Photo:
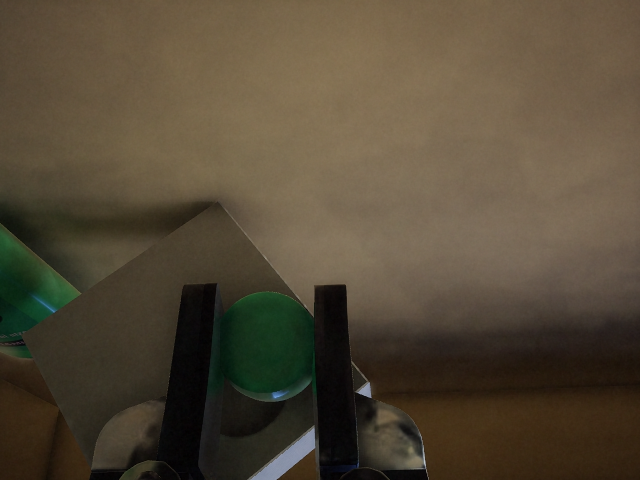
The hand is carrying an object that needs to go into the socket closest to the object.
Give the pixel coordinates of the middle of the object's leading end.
x=271, y=351

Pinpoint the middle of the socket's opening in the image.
x=241, y=387

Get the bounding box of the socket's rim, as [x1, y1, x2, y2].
[194, 341, 288, 437]

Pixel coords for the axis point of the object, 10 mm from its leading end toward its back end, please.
x=267, y=343

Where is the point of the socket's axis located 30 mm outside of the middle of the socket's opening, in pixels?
x=208, y=351

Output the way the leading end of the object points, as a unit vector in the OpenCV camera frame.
[0.02, 0.35, 0.94]

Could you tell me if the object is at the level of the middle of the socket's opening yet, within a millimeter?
No

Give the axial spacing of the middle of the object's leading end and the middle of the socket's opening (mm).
11.6 mm

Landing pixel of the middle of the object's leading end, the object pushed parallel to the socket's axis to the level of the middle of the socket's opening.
x=279, y=365

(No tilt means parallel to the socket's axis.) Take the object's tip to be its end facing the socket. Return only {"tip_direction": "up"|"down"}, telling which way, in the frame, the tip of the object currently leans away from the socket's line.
{"tip_direction": "up"}

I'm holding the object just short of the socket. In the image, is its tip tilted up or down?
Up

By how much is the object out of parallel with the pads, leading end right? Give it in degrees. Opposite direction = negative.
3

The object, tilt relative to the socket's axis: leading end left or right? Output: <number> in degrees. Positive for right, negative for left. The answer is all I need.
-5

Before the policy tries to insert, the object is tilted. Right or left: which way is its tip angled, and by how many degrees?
Left, 5 degrees

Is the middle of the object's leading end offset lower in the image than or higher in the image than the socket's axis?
Higher

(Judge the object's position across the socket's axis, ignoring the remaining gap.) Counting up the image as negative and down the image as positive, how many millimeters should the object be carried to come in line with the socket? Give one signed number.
+5.3 mm
